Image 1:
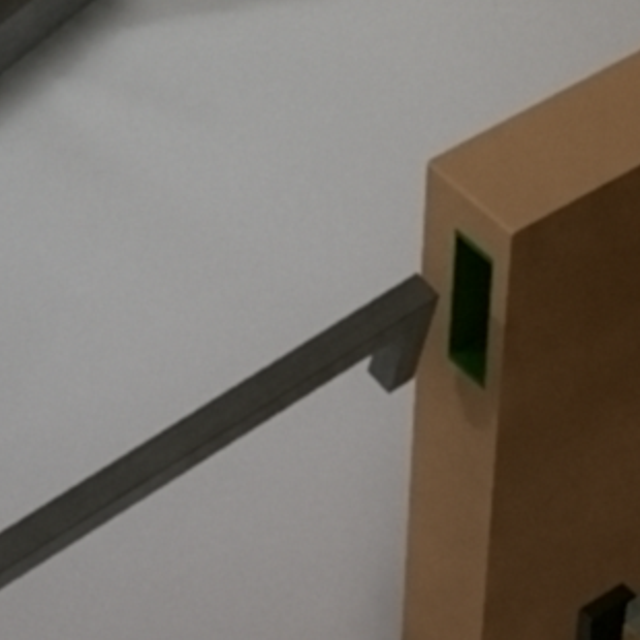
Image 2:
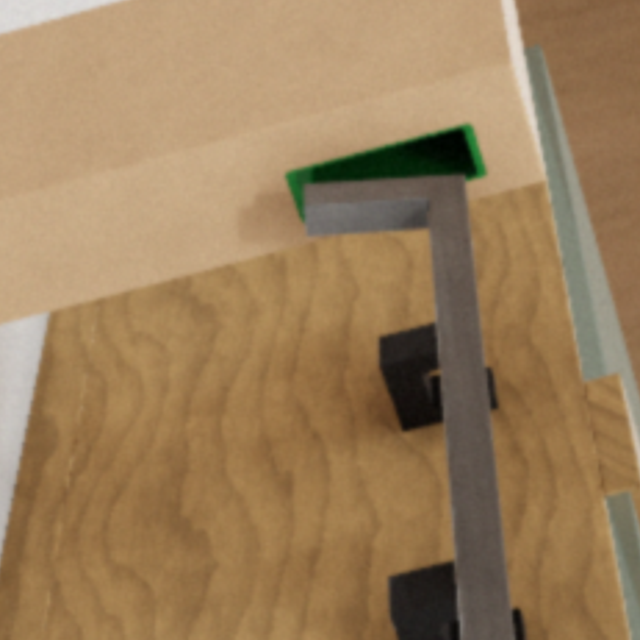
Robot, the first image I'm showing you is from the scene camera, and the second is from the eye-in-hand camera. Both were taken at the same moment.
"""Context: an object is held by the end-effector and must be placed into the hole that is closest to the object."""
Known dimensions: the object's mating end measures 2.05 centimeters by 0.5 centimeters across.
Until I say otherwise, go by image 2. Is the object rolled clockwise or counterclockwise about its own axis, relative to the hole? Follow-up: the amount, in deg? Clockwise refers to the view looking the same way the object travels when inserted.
clockwise, 13 degrees

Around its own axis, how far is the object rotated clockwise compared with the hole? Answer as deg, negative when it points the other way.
13

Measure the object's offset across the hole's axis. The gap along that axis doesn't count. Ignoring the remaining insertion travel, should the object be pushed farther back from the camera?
Yes.

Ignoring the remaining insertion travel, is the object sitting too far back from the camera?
No.

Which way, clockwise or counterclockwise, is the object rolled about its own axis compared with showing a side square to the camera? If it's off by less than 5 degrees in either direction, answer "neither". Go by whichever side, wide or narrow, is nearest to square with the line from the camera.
neither

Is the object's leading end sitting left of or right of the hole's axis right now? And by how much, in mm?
left, 0.2 mm

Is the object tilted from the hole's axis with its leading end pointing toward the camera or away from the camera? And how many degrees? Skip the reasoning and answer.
toward, 3 degrees
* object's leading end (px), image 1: (416, 325)
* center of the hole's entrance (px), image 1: (470, 309)
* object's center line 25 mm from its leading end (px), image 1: (281, 410)
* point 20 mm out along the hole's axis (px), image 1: (358, 371)
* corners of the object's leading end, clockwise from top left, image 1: (417, 270), (441, 295), (414, 378), (391, 354)
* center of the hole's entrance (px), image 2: (386, 174)
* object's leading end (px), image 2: (385, 193)
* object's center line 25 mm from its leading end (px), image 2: (391, 316)
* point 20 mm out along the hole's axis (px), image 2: (390, 257)
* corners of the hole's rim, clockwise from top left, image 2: (293, 172), (463, 127), (478, 175), (310, 220)
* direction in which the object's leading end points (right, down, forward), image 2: [-0.04, -0.54, 0.84]
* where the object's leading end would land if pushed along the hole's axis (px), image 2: (383, 161)
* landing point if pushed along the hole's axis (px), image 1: (461, 300)

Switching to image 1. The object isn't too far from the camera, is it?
Yes, it is.
